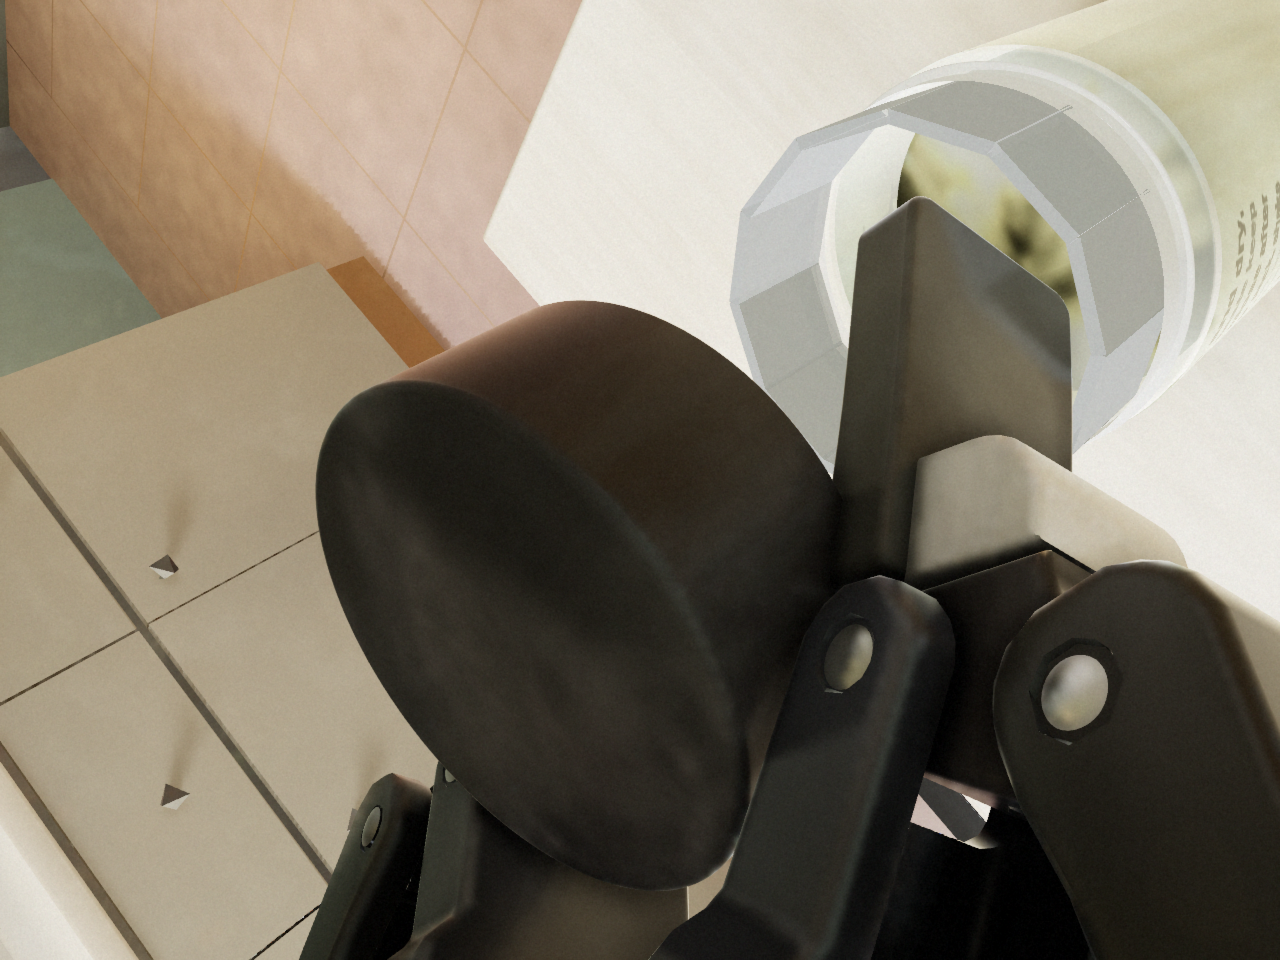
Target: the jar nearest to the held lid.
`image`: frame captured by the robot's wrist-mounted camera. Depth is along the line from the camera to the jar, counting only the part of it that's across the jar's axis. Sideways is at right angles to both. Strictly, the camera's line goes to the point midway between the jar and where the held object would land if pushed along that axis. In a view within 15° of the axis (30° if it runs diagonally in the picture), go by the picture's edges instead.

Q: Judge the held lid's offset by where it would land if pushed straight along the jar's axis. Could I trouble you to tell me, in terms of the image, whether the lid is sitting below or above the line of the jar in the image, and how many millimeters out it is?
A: Below, 4.5 mm
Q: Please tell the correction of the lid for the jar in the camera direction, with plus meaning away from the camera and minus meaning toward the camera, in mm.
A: -13.4 mm
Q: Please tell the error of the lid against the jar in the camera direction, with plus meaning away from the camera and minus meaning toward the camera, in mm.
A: +13.4 mm
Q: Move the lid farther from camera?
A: No
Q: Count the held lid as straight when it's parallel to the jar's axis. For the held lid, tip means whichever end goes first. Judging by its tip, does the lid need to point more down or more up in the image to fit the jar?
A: down
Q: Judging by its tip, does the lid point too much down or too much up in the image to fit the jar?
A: up
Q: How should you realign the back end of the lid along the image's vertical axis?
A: Tilt it up
